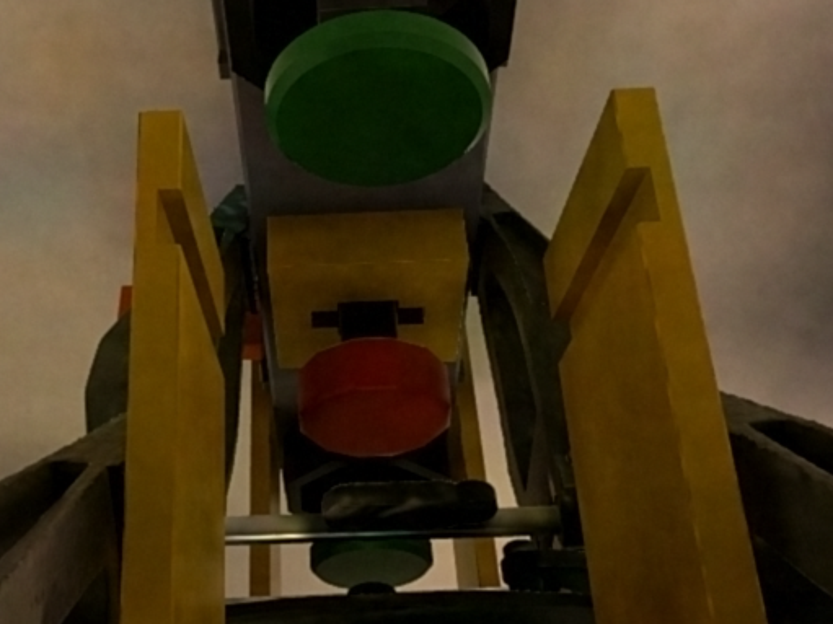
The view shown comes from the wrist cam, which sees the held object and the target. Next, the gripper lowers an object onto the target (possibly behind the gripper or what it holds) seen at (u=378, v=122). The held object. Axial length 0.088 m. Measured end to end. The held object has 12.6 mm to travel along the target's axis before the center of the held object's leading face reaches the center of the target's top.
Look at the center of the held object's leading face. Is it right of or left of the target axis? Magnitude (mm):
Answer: 0.5 mm right
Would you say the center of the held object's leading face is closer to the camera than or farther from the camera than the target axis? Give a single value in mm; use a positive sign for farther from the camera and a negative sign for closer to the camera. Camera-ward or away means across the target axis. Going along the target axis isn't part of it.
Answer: 0.4
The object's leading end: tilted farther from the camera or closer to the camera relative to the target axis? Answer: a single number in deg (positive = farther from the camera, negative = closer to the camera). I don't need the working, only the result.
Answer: -13
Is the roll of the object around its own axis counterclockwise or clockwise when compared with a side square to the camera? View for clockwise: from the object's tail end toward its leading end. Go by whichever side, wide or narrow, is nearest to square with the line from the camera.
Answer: Clockwise
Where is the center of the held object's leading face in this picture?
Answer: x=388, y=193
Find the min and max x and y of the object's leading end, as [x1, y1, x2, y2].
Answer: [138, 85, 655, 274]
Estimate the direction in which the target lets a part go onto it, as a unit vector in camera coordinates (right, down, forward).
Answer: [-0.02, -0.76, 0.64]
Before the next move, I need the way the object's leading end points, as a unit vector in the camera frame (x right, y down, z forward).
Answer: [-0.04, -0.89, 0.46]
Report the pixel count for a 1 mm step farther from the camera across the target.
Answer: 4.8
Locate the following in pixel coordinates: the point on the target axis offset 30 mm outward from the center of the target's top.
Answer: x=394, y=302
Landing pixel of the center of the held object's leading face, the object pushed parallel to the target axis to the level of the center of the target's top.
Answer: x=382, y=123
